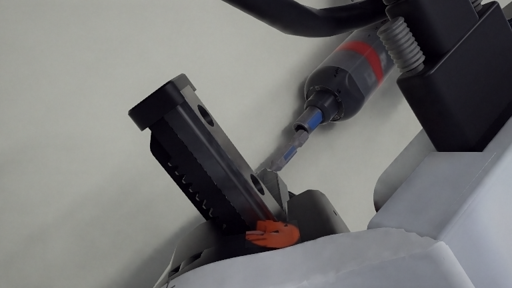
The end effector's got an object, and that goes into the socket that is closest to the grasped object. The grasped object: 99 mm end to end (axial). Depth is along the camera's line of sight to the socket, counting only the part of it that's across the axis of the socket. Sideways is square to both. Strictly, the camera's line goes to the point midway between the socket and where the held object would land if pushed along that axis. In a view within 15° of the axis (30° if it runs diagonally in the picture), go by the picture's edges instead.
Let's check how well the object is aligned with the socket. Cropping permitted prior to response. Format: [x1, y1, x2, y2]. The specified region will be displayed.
[230, 90, 330, 190]
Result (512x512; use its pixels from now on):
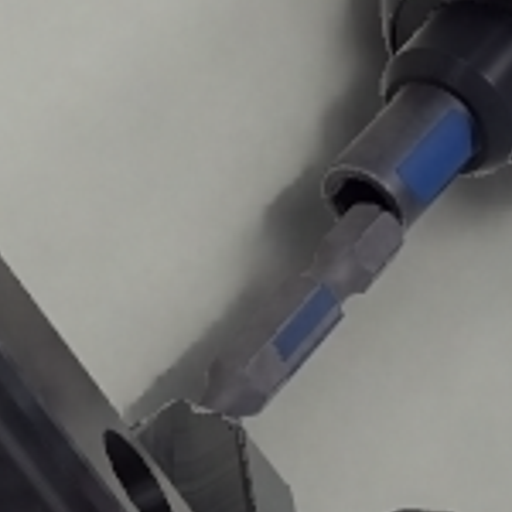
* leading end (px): [380, 225]
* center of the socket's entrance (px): [362, 206]
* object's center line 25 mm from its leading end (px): [238, 384]
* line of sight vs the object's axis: 53°
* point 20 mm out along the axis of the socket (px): [250, 329]
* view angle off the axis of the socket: 53°
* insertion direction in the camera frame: [0.60, -0.61, 0.52]
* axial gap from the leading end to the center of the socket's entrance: 1.5 mm
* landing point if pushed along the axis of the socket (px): [388, 216]
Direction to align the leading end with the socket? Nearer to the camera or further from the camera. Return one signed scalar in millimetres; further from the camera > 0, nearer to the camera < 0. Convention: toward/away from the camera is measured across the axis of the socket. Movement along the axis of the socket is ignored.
1.7
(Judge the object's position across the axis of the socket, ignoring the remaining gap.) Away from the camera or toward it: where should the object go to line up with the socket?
Away from it
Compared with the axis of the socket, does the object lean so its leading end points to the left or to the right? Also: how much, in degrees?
0°
